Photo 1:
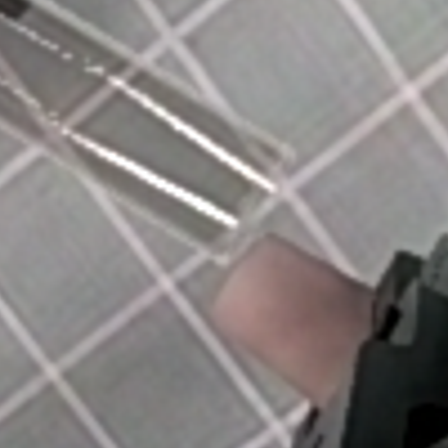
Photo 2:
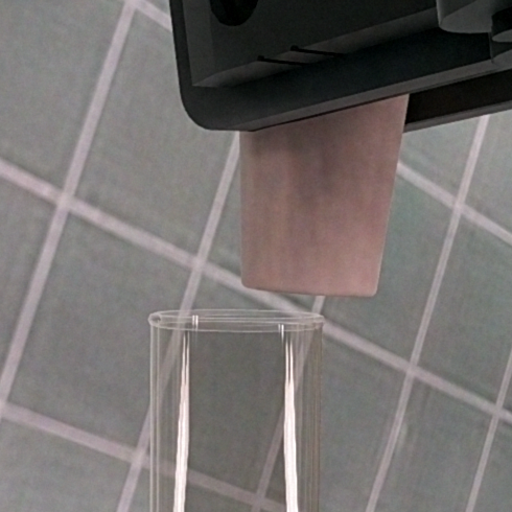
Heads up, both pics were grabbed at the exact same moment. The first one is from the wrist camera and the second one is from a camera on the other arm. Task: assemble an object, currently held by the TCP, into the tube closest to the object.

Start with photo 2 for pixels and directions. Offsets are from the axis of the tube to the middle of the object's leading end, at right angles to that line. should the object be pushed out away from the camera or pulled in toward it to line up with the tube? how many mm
pulled in toward the camera, 5.2 mm
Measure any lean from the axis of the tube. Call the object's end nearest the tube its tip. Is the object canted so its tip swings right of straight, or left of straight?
Left
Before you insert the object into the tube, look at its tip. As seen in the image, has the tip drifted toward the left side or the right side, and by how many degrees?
The left side, 3 degrees
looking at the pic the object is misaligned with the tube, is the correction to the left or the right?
to the left
